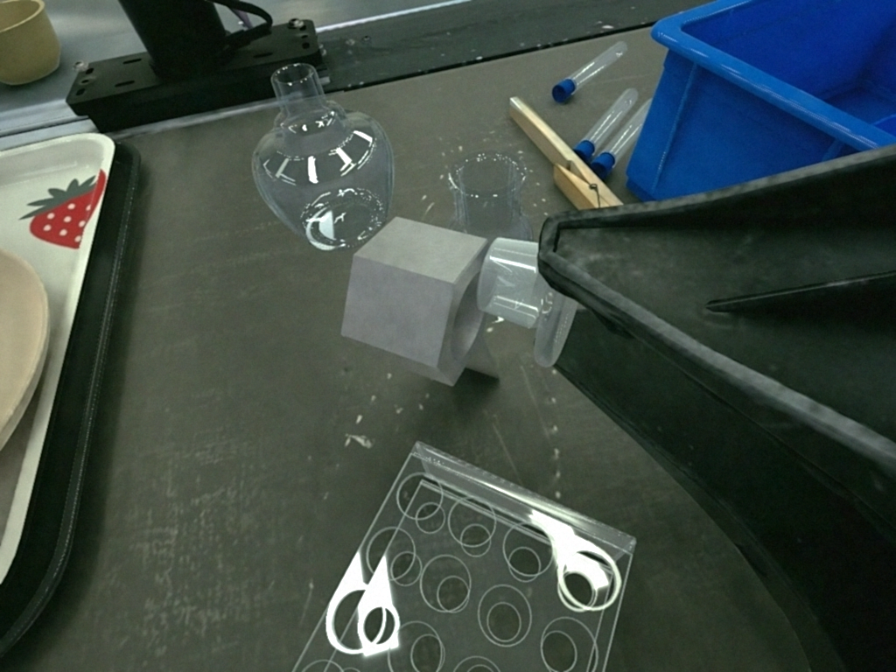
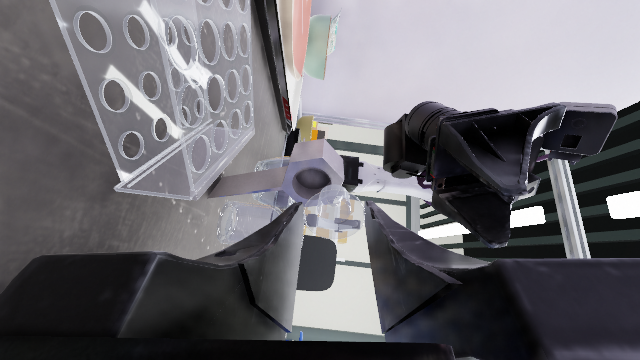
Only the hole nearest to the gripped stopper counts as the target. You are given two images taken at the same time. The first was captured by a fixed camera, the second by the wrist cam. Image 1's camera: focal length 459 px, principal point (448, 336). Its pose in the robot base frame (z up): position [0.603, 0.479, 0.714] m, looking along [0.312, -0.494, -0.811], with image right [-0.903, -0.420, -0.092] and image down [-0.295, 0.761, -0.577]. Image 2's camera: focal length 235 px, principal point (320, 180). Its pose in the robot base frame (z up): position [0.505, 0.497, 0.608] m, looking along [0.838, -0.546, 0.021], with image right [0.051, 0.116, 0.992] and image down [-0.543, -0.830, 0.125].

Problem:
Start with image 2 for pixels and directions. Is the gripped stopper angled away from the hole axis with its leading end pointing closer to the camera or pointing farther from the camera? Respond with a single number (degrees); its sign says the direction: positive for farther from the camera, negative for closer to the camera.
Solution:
0

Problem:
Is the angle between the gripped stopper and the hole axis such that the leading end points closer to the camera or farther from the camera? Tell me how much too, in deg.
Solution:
0 deg

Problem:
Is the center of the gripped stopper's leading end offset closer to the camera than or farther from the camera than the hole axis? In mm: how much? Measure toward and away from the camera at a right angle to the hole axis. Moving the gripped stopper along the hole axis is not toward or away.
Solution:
5 mm farther

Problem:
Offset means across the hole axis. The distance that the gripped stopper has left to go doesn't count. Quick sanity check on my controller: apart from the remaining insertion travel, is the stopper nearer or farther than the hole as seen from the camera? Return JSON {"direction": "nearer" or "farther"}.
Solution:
{"direction": "farther"}

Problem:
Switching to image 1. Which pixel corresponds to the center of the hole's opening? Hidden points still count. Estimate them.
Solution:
(470, 316)

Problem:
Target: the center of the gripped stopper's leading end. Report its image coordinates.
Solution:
(490, 274)

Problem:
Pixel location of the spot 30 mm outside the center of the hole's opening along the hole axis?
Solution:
(569, 346)

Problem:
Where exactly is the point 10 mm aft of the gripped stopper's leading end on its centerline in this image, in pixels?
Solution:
(526, 283)

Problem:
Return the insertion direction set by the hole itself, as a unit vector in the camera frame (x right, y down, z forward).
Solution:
[-0.90, -0.30, 0.31]

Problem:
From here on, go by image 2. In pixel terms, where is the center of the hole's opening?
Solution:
(311, 184)

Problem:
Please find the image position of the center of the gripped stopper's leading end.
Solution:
(333, 196)

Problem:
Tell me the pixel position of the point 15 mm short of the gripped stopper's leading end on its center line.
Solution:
(334, 210)

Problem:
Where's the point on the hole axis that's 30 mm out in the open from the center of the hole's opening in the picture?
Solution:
(307, 212)

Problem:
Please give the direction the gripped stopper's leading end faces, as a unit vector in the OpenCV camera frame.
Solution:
[0.04, -0.55, 0.83]

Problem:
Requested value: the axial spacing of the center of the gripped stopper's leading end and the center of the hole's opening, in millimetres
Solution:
5

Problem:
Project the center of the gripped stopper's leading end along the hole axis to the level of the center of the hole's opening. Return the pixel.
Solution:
(333, 191)

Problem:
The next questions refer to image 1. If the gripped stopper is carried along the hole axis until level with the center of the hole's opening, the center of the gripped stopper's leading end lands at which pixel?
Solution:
(472, 269)
